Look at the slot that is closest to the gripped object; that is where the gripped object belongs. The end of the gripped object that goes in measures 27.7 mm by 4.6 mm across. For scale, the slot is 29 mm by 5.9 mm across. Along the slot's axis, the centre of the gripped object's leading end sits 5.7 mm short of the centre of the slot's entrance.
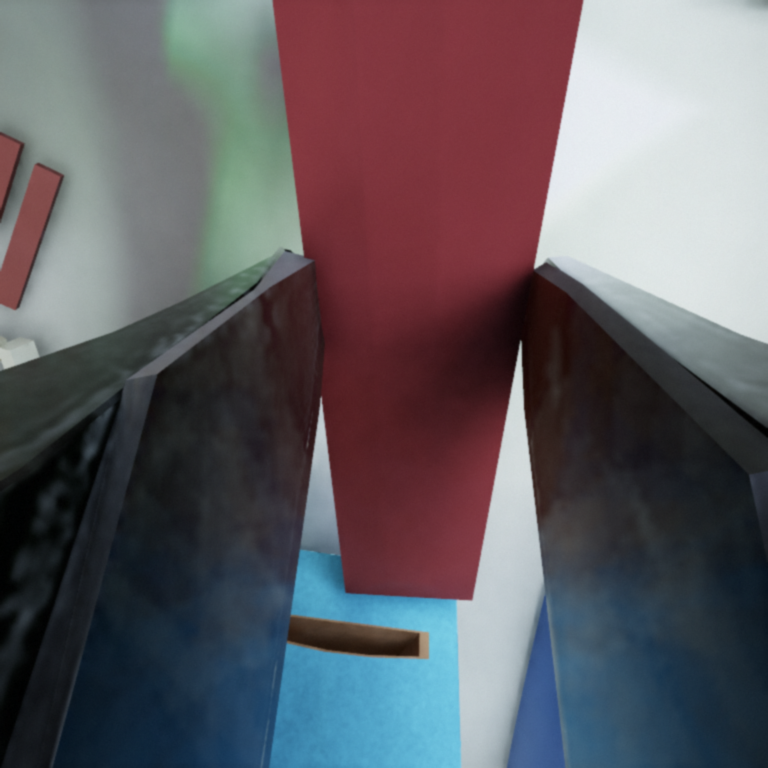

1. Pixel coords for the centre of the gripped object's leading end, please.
(408, 588)
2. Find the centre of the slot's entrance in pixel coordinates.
(353, 638)
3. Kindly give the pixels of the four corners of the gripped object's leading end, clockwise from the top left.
(347, 576), (472, 583), (472, 601), (345, 594)
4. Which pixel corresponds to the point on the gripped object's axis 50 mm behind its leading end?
(410, 443)
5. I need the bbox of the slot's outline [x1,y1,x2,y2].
[284, 616, 419, 656]
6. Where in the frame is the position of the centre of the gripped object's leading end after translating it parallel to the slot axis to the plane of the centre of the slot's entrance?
(401, 598)
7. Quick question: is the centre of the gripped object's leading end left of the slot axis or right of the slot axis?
right
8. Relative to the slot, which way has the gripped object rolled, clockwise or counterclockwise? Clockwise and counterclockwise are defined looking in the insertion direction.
clockwise
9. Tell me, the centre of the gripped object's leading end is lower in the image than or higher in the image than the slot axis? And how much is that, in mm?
higher, 9.7 mm
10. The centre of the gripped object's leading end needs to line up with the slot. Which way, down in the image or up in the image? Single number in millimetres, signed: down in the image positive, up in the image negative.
9.7
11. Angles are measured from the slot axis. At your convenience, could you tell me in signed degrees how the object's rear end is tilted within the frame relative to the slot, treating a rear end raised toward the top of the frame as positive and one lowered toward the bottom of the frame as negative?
+6°
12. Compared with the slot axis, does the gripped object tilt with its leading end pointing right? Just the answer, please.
yes
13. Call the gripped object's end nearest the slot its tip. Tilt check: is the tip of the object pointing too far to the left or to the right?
right
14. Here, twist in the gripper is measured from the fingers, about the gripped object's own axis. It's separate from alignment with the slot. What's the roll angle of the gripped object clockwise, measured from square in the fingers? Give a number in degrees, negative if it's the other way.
2
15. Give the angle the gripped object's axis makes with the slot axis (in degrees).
17°
